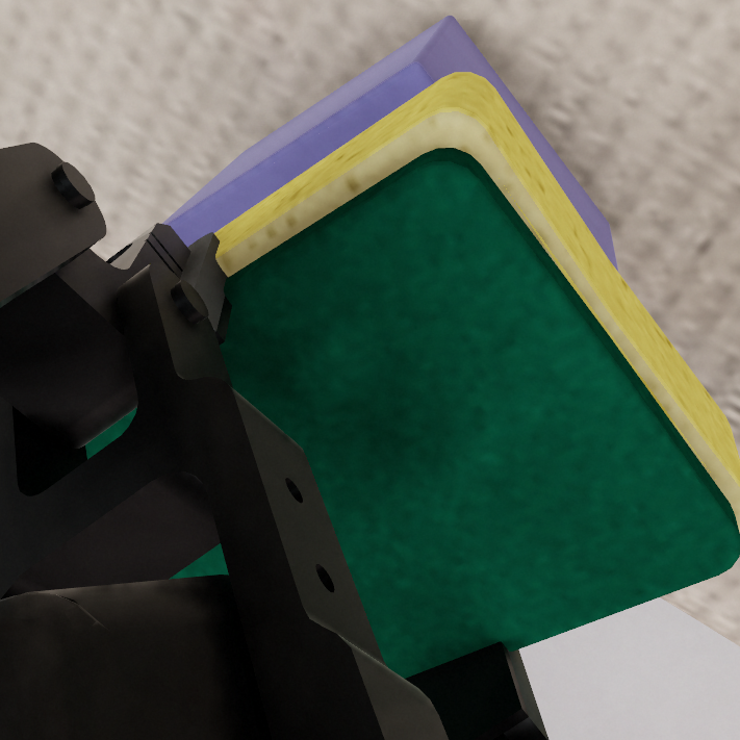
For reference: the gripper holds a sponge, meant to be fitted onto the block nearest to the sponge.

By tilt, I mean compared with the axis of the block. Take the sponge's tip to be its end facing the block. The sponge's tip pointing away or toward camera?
toward

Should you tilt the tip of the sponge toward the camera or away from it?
away

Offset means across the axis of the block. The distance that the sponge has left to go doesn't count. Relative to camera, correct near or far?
Near

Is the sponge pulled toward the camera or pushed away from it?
pushed

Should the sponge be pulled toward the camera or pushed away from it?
pulled
